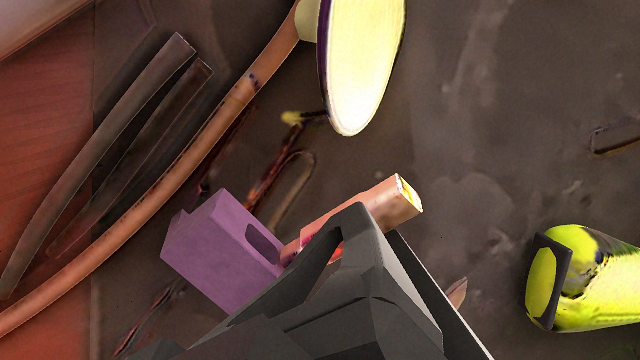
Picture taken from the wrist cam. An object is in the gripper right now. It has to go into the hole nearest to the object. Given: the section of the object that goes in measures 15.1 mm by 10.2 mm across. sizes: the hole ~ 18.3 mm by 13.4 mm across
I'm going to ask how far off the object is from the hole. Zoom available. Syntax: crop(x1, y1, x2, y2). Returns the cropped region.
crop(200, 110, 410, 320)
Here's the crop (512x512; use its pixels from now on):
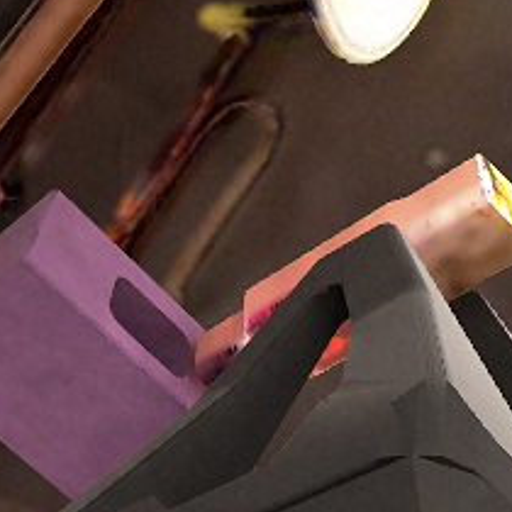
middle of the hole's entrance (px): (151, 327)
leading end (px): (219, 368)
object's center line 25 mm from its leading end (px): (331, 303)
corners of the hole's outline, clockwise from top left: (118, 270), (191, 339), (185, 386), (106, 313)
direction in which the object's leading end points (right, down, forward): [-0.74, 0.50, 0.45]
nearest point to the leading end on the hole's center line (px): (163, 317)
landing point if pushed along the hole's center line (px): (206, 377)
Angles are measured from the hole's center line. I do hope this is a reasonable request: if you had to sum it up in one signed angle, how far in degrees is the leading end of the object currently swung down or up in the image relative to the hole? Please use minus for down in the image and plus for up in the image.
+4°
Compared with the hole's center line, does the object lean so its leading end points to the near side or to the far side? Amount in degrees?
11 degrees to the far side
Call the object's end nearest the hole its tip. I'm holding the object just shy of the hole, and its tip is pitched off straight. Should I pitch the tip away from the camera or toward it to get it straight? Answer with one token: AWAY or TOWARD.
TOWARD
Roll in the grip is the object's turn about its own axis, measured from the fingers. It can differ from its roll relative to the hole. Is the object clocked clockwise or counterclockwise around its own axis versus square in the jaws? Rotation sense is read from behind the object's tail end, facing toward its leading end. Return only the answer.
counterclockwise
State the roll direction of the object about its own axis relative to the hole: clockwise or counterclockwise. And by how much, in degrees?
10 degrees counterclockwise
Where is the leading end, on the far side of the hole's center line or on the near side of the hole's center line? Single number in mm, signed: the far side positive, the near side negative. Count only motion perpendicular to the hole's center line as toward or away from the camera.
5.9
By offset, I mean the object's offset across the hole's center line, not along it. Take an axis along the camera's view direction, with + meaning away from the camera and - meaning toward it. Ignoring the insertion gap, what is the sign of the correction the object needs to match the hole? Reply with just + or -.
-
